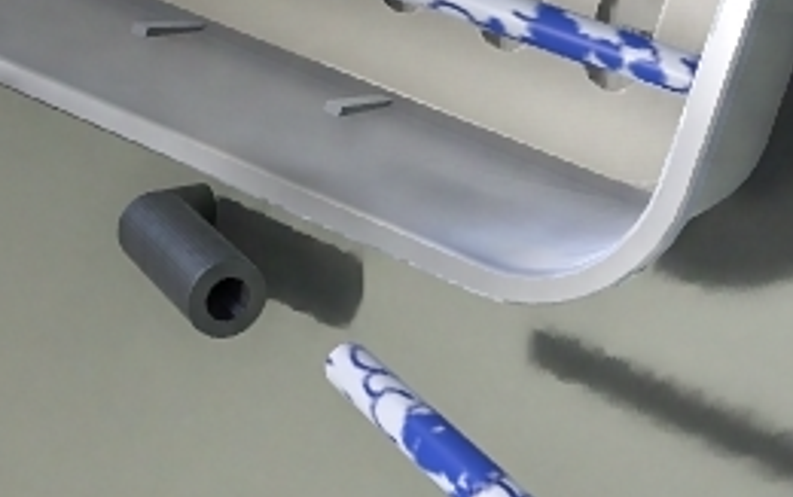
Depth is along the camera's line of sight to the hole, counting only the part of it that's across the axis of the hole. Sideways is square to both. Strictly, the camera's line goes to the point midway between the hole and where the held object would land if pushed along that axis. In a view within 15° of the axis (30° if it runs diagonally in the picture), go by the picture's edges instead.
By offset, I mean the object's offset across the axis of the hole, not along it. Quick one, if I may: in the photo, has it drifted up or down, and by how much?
Up, 5 mm
